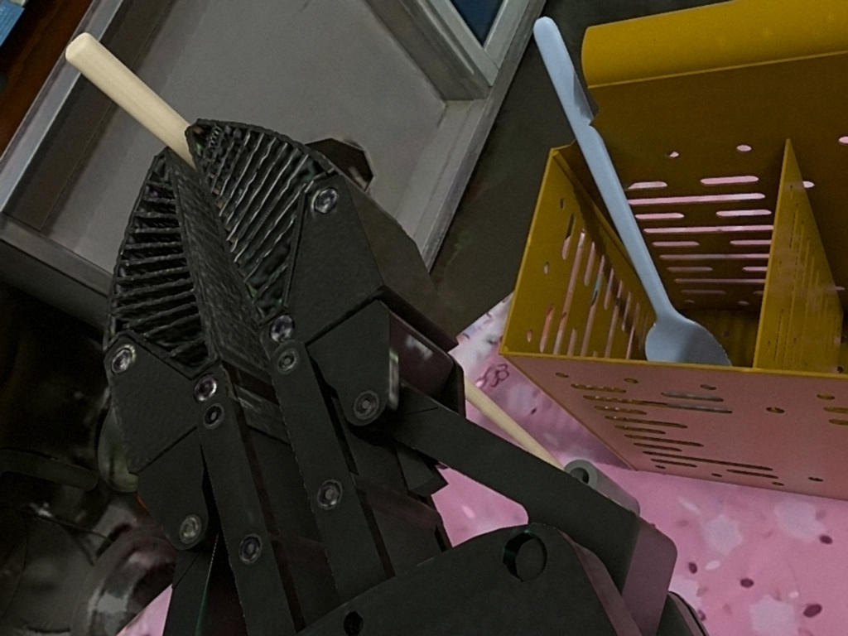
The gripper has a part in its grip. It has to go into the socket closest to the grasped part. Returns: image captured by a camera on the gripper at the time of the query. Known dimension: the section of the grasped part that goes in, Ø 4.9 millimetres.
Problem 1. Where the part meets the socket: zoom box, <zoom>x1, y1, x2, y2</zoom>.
<zoom>500, 410, 600, 510</zoom>
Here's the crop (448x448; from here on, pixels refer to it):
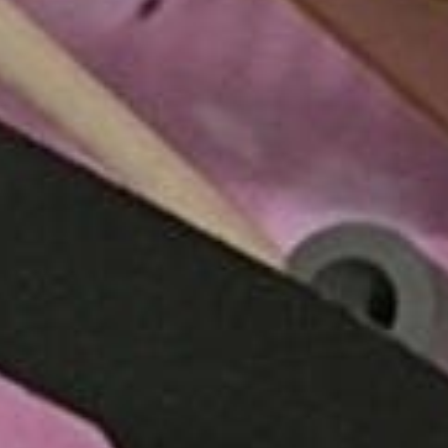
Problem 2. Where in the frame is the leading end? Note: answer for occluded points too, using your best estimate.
[267, 272]
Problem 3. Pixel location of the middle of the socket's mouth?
[348, 307]
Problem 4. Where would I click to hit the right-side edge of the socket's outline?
[397, 299]
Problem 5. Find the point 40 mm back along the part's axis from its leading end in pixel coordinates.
[44, 77]
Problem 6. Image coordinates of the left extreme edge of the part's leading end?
[243, 277]
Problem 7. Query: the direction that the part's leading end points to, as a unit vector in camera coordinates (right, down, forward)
[0.55, 0.51, 0.67]
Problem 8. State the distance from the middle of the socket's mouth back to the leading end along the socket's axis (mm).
0 mm
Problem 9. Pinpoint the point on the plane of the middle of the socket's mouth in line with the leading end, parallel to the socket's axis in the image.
[269, 274]
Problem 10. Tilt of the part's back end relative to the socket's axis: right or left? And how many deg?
left, 2°
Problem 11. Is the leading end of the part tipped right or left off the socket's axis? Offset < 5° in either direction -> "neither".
neither
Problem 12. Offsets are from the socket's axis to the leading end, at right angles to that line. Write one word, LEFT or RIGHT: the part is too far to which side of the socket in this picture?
LEFT
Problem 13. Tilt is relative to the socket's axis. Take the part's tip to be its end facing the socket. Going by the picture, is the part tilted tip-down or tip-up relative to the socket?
tip-down
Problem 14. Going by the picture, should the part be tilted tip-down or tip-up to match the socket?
tip-up
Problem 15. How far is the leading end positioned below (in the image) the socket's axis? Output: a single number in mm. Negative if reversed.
-4
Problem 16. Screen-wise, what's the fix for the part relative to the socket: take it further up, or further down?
Take it further down on the screen.
